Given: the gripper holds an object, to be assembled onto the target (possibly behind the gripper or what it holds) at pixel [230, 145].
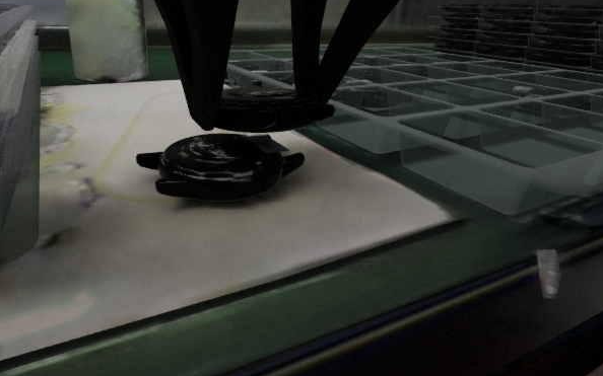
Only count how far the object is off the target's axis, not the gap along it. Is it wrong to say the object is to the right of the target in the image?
No
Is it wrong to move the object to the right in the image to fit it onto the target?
Yes
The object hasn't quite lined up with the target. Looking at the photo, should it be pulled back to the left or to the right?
It should be pulled back to the left.
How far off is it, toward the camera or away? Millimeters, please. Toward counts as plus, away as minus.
-11.0 mm
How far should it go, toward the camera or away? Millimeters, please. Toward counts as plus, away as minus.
+11.0 mm
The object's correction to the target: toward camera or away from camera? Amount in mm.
Toward camera, 11.0 mm.
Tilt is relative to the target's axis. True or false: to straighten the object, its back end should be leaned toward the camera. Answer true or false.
true
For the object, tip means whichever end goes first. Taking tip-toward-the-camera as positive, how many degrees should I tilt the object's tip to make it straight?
-5 degrees
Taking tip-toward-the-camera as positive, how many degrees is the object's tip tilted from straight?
5 degrees
